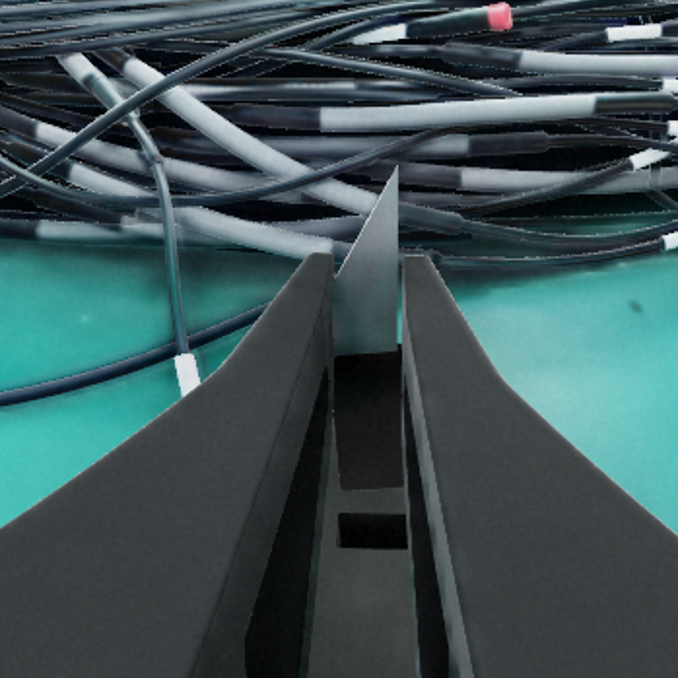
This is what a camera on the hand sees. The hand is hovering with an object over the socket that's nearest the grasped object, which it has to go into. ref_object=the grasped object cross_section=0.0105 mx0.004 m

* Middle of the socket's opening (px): (376, 531)
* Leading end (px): (373, 482)
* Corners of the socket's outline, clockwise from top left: (337, 512), (416, 513), (416, 549), (335, 547)
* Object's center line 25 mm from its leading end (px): (370, 389)
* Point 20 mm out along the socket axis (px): (375, 480)
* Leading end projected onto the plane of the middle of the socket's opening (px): (375, 549)
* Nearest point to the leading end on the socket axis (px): (375, 462)
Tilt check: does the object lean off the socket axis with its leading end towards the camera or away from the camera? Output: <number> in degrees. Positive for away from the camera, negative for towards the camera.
-3
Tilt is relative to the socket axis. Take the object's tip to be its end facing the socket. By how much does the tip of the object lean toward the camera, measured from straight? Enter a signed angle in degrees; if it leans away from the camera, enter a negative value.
3°
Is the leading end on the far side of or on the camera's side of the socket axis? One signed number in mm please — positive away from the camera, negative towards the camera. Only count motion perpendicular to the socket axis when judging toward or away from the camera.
-4.1
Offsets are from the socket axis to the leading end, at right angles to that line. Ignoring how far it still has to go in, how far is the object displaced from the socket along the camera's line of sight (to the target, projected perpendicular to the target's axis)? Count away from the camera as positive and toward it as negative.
-4.1 mm
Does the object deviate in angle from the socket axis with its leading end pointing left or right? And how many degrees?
0 degrees
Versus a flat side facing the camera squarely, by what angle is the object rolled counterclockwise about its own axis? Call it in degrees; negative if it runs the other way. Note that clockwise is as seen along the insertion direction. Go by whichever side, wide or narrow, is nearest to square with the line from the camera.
4
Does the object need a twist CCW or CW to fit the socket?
It needs a 6° twist CW.
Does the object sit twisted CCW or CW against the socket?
It sits twisted 6° CCW.
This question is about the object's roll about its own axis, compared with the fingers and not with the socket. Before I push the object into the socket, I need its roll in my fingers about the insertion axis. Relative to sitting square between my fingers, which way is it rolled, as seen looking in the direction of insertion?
Counterclockwise
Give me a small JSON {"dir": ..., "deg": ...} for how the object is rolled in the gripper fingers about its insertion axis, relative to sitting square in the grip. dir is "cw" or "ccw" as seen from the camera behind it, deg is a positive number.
{"dir": "ccw", "deg": 6}
